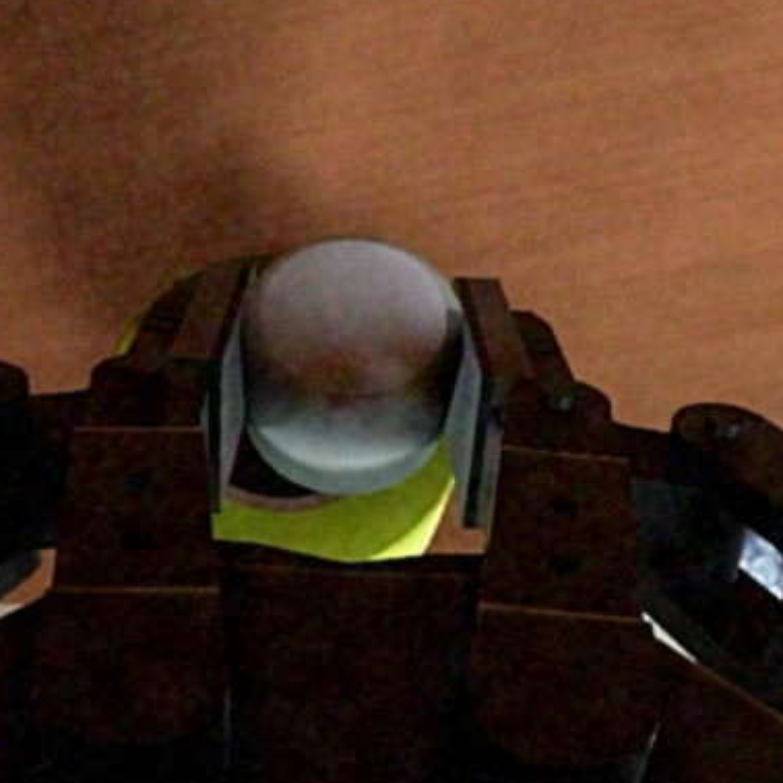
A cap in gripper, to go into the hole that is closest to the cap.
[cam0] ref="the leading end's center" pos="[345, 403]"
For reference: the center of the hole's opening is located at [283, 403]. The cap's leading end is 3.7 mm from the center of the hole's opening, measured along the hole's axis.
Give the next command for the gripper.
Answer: Swing the cap's rear end 5 deg nearer to the camera, pivoting on its leading end. Shift the cap 9.5 mm to the left and 1.1 mm further from the camera. Then push it straight in.
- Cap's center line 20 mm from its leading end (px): [352, 330]
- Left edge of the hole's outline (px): [182, 396]
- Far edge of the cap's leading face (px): [348, 319]
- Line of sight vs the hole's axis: 25 deg
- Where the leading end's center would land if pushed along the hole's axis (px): [344, 413]
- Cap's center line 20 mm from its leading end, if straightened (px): [352, 340]
